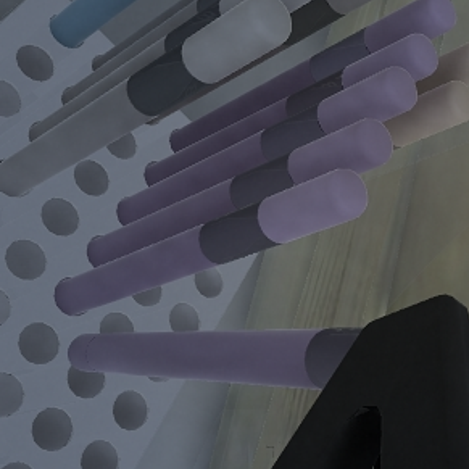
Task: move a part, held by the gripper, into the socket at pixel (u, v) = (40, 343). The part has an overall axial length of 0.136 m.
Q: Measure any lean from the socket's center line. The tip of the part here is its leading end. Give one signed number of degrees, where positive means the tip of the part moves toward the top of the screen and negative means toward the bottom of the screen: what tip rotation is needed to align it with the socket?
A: -6
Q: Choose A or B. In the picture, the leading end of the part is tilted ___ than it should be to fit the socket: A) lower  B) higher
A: B
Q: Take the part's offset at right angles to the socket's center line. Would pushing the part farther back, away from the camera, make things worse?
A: Yes
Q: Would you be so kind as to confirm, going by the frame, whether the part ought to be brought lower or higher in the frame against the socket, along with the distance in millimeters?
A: Higher, 4.9 mm
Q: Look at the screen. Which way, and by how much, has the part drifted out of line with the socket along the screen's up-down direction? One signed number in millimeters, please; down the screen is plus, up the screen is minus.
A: +4.9 mm
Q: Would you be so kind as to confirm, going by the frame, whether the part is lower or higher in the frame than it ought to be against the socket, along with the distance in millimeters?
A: Lower, 4.9 mm
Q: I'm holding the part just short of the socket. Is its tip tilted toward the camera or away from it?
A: Away from the camera.
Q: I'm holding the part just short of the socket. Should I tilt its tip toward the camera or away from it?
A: Toward the camera.
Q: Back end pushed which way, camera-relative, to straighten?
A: Away from the camera.
